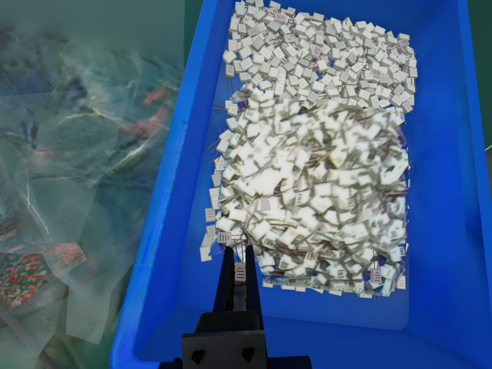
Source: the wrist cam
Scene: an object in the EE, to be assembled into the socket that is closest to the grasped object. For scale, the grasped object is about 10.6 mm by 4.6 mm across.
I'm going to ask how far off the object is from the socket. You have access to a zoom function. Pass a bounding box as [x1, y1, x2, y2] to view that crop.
[200, 210, 300, 310]
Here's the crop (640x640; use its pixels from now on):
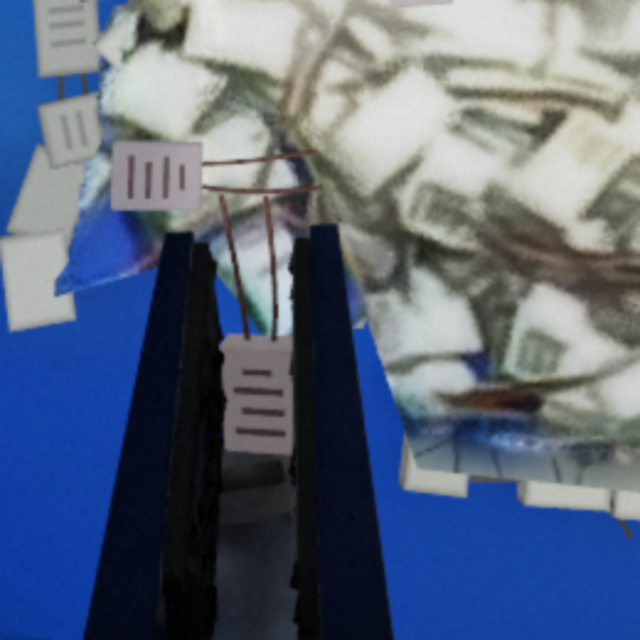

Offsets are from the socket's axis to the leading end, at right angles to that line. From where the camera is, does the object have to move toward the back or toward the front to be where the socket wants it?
front

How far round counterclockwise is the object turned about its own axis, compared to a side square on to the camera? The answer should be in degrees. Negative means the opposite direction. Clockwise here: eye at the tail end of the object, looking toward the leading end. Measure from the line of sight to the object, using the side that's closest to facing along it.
-17

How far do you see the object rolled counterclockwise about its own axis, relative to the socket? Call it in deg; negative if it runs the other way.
-23

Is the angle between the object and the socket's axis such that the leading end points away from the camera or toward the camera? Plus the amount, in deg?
Away, 3°

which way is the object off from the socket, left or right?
right

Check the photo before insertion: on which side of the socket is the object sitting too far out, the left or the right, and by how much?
The right, 4 mm

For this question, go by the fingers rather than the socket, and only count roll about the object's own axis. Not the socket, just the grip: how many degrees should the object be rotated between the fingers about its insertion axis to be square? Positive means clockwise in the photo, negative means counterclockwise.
-13°

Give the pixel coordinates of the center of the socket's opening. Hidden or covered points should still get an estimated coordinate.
[236, 477]

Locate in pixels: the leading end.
[266, 446]

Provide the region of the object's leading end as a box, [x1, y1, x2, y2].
[223, 435, 309, 457]

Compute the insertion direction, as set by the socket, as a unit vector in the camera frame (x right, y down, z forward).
[0.07, 1.00, 0.03]

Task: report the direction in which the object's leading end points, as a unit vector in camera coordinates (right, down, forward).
[0.06, 1.00, 0.07]

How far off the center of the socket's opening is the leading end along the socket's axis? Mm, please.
3 mm

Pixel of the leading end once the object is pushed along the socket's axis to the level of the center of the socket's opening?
[268, 469]

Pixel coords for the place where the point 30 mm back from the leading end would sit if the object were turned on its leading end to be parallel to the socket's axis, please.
[251, 225]
